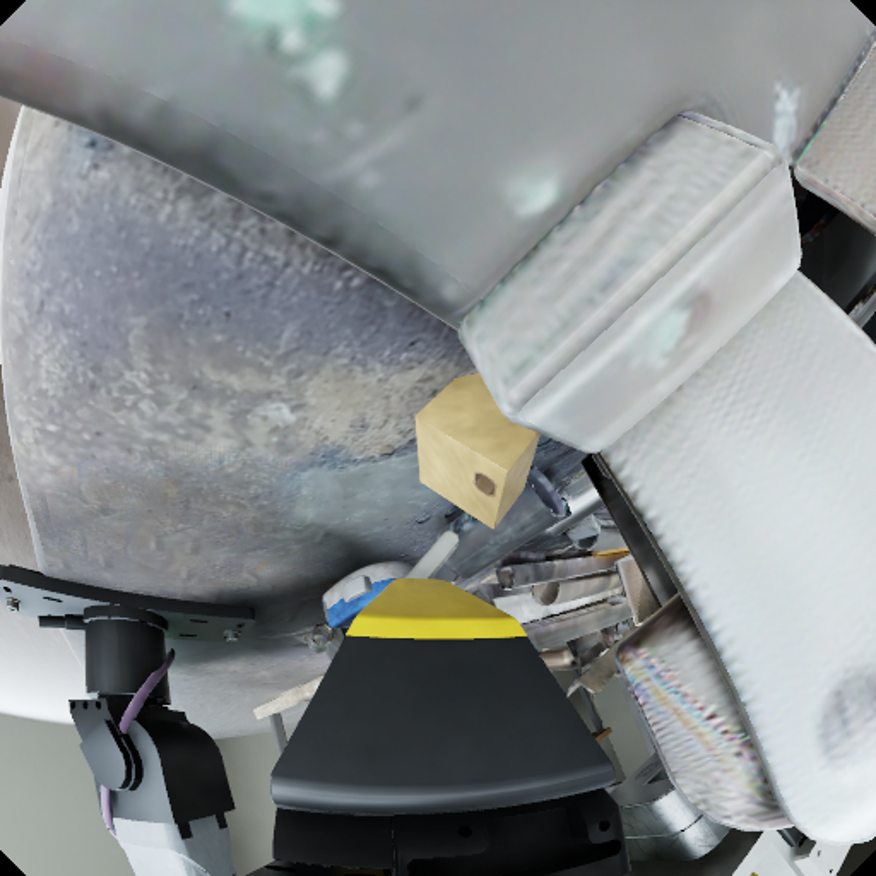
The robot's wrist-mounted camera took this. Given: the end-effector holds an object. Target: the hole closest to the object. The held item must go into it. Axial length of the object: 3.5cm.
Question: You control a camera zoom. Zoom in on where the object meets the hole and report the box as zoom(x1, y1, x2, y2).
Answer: zoom(370, 420, 550, 600)
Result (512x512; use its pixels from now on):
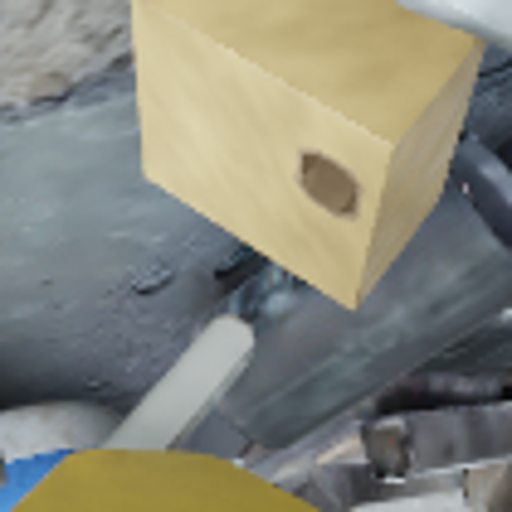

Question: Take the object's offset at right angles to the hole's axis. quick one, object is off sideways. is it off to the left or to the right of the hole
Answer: to the right

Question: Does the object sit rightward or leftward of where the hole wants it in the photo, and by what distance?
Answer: Rightward, 3 mm

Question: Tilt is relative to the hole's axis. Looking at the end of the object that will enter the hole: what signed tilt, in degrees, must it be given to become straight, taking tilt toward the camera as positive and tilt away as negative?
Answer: 17°

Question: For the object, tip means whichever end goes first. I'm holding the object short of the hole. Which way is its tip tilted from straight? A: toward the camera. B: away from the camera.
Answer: B

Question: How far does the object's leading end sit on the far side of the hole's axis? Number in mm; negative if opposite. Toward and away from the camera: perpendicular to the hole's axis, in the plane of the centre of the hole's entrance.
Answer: -5

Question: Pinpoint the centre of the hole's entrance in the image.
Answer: (328, 184)

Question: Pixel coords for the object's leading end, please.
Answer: (239, 332)

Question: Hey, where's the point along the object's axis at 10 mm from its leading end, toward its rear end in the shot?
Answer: (191, 388)

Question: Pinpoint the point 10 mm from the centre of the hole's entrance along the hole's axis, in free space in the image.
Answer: (282, 239)

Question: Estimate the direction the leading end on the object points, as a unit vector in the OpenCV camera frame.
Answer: [0.53, -0.46, 0.71]

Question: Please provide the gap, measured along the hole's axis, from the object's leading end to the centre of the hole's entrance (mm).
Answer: 25

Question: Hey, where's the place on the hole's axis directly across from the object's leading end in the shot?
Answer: (208, 326)
